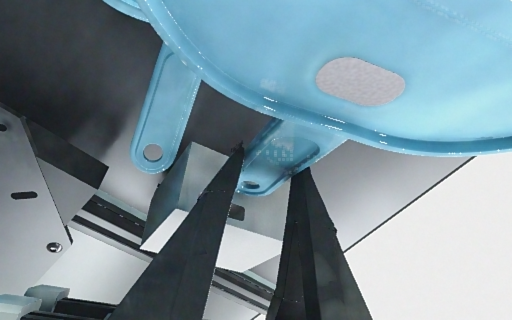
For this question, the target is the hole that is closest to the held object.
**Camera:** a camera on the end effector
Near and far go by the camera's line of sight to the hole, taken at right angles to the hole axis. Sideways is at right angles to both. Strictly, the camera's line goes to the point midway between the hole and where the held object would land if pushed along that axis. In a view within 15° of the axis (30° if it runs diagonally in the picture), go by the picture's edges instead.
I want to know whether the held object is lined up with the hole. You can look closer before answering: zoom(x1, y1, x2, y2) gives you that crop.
zoom(150, 70, 380, 300)
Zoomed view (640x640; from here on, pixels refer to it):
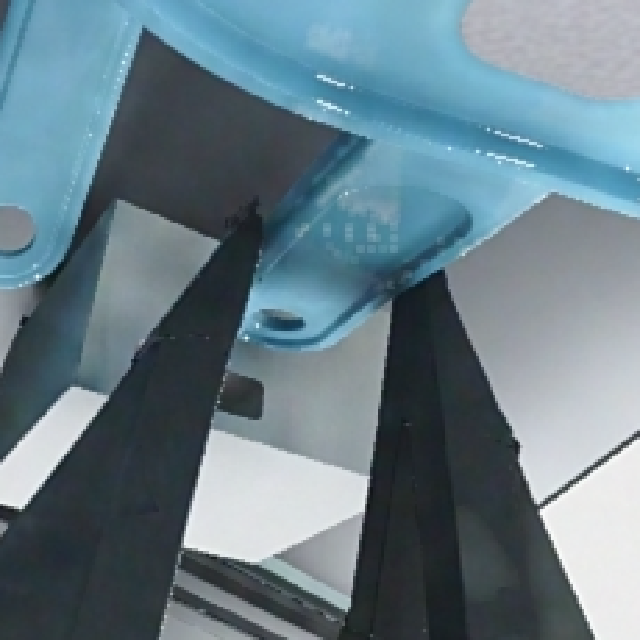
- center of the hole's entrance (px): [200, 382]
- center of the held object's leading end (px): [257, 332]
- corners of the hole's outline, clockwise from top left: [136, 337], [264, 382], [262, 424], [128, 381]
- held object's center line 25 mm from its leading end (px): [299, 295]
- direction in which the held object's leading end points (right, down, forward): [-0.35, 0.37, 0.86]
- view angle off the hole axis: 37°
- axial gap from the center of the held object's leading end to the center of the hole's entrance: 2.2 mm
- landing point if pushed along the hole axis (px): [252, 336]
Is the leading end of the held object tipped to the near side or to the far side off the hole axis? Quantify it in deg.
far side, 18°
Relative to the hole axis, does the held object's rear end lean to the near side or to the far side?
near side
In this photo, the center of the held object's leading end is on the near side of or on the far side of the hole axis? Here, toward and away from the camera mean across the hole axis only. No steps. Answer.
far side
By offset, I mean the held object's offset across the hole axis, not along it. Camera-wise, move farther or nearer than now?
Nearer
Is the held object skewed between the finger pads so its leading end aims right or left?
left
